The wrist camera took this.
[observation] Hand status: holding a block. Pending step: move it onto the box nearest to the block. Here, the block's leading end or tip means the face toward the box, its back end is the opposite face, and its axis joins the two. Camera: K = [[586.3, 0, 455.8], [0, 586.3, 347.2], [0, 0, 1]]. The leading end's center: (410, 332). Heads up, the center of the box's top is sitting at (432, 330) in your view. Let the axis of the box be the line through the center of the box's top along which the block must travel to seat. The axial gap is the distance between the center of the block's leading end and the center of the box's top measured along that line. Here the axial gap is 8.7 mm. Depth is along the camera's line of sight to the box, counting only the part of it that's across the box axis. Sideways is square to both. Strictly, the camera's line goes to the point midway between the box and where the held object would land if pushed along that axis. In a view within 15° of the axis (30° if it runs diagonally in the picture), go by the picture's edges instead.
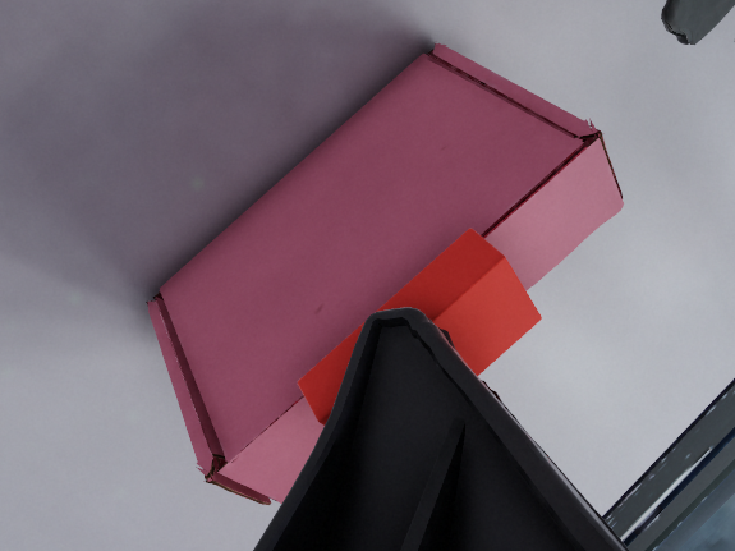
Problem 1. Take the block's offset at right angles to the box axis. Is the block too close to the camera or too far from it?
Too close
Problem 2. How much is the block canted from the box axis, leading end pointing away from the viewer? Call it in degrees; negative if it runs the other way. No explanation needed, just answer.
-3.4
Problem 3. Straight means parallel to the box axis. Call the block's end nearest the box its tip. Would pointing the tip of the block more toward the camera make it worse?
Yes
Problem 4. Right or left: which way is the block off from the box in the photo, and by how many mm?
Left, 4.4 mm
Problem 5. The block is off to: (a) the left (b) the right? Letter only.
a
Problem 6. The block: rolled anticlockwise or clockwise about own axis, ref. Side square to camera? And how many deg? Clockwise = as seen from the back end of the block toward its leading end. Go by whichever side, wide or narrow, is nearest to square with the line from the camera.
3.2° anticlockwise
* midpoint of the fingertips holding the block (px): (474, 345)
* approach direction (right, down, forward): [-0.48, -0.55, 0.68]
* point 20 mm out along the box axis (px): (471, 375)
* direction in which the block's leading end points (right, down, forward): [-0.51, -0.57, 0.64]
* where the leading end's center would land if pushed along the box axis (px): (394, 313)
